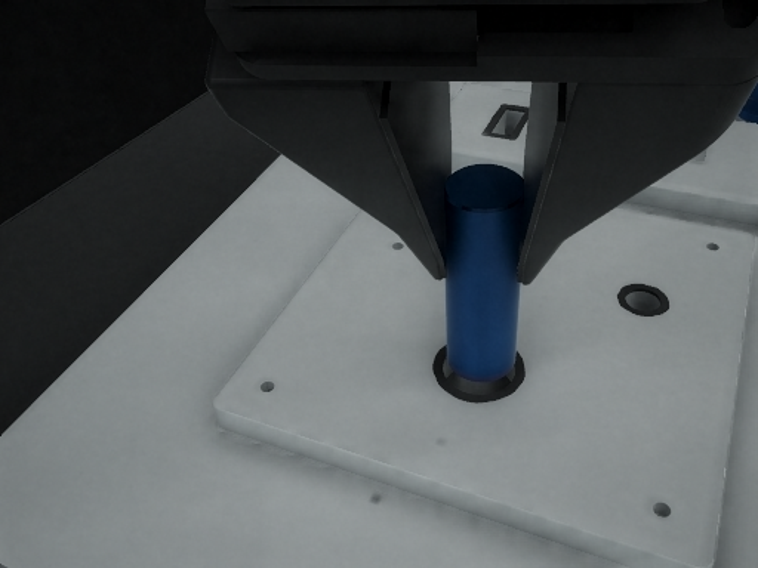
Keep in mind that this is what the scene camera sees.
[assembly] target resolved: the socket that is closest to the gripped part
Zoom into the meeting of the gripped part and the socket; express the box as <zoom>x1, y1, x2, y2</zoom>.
<zoom>340, 100, 700, 460</zoom>
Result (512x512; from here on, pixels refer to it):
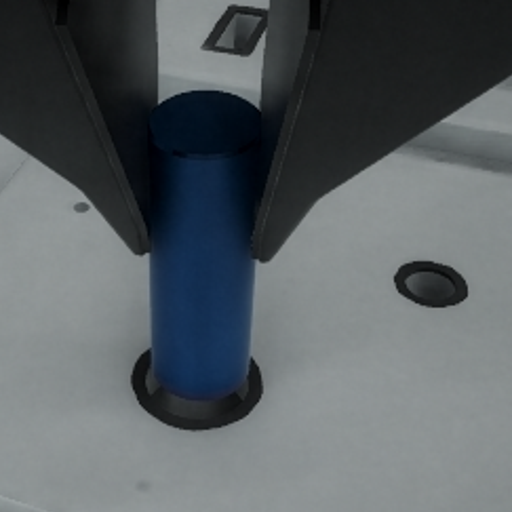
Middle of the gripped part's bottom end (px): x=199, y=366
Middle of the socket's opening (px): x=196, y=380
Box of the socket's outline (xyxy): [145, 344, 248, 419]
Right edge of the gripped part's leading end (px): x=249, y=368
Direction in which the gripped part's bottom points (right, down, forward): [0.08, 0.73, 0.68]
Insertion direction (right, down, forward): [0.06, 0.76, 0.64]
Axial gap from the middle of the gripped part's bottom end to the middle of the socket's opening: 2.6 mm
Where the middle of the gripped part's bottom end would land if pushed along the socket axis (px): x=199, y=376
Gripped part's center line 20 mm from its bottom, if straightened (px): x=203, y=275

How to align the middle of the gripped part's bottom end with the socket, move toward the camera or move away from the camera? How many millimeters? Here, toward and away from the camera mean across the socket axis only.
Toward, 0.9 mm

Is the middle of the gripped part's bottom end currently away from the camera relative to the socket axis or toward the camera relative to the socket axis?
Away

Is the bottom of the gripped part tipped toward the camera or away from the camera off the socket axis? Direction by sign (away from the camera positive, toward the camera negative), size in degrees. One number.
+3

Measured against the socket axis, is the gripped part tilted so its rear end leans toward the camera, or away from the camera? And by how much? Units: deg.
Toward, 3 degrees

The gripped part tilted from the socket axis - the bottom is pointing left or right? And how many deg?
Right, 1 degree
